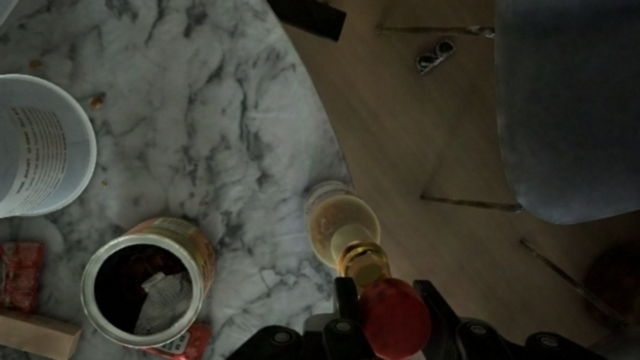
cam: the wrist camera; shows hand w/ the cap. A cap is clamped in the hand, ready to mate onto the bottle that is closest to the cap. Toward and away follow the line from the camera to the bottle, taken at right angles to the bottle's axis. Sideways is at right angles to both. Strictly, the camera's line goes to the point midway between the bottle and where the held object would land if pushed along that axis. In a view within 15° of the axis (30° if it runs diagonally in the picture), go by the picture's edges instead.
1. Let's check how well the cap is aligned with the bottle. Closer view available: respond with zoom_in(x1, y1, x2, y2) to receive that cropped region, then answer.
zoom_in(340, 230, 470, 360)
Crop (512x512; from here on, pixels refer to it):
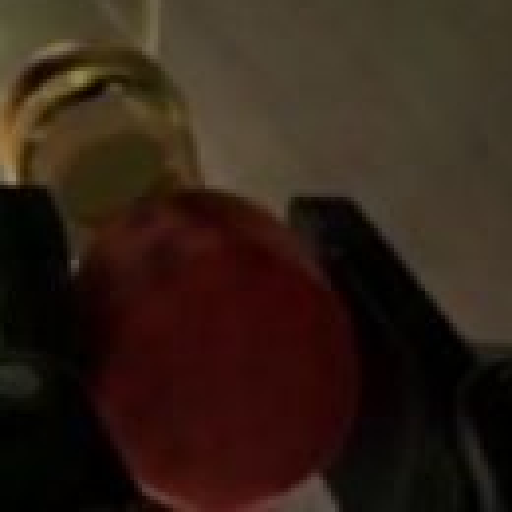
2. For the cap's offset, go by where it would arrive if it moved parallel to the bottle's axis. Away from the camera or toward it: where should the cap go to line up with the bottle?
Away from it
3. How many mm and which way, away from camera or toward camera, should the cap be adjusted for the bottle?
2 mm away from the camera.
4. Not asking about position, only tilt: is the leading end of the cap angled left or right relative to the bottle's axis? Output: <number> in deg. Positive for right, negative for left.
+1.1
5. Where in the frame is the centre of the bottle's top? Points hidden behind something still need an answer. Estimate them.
(126, 198)
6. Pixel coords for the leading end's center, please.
(191, 311)
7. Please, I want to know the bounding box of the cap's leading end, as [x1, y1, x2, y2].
[65, 188, 316, 432]
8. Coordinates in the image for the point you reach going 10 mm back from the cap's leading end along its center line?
(219, 364)
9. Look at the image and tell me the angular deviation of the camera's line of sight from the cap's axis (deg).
29.5
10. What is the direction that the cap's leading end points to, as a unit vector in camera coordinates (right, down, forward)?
[-0.07, -0.14, 0.99]
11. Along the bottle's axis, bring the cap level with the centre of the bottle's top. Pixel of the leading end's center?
(119, 186)
